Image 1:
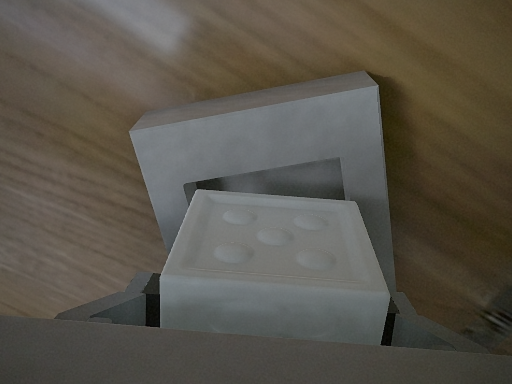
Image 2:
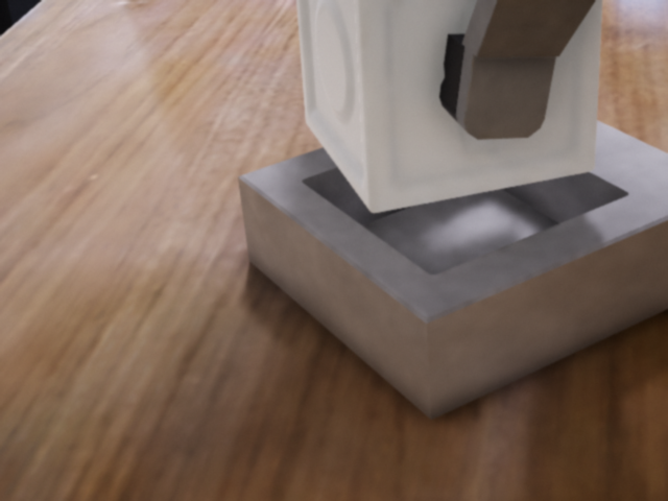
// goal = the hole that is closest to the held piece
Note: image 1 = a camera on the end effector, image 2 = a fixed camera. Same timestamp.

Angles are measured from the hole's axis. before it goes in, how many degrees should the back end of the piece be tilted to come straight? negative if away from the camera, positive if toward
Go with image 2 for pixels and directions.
+2°
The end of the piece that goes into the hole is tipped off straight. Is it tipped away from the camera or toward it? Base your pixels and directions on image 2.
toward
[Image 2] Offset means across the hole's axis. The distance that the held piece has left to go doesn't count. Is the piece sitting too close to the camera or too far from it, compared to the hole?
Too far
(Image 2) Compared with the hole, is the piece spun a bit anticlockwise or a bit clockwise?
clockwise
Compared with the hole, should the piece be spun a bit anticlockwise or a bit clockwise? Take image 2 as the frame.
anticlockwise
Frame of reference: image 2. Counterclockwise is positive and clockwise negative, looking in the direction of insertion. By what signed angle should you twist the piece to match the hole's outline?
+15°
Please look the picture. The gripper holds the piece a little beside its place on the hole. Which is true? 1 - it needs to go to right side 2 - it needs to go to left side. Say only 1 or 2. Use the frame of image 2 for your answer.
1
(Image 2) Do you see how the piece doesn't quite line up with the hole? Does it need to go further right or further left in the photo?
It needs to go further right.
